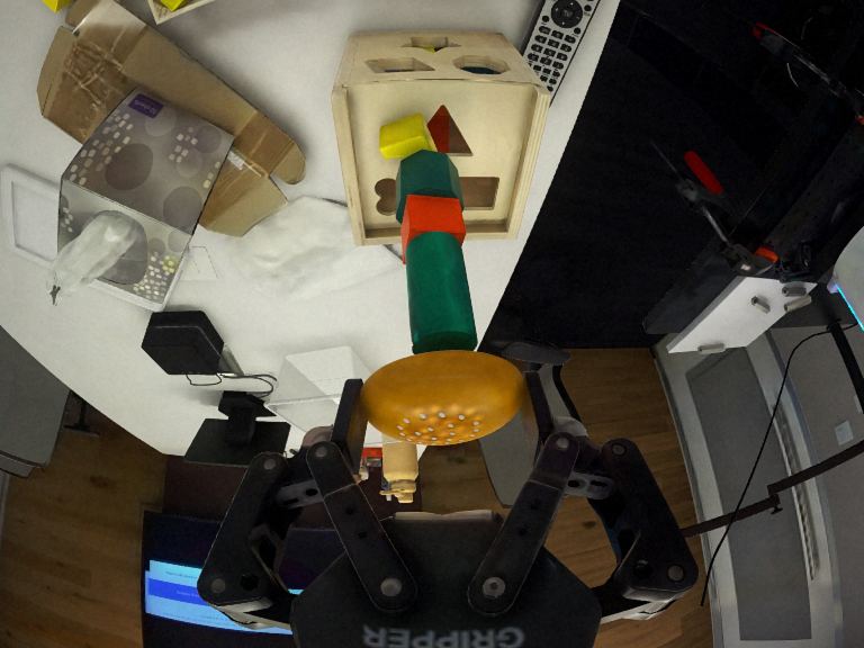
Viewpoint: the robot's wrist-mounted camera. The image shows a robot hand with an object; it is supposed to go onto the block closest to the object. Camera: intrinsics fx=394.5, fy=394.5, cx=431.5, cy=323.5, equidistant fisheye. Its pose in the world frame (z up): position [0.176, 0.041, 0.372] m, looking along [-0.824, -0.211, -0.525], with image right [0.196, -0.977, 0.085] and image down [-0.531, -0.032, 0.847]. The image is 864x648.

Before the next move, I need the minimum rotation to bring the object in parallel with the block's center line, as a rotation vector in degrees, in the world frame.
[2, -5, 0]
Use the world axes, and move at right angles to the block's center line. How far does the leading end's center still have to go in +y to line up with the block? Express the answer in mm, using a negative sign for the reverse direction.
-2.7
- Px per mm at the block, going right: 2.2
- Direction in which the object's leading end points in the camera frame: [-0.07, -0.80, 0.60]
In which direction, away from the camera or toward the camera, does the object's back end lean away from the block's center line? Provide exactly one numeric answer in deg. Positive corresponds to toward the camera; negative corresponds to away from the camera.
5
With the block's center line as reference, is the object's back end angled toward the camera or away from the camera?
Toward
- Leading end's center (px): (442, 392)
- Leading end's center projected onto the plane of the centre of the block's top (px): (437, 352)
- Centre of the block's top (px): (445, 348)
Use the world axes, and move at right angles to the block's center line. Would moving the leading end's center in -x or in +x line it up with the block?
+x
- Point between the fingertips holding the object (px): (441, 381)
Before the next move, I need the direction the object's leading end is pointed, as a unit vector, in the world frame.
[-0.08, -0.03, -1.00]
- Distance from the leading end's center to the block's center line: 4.6 mm
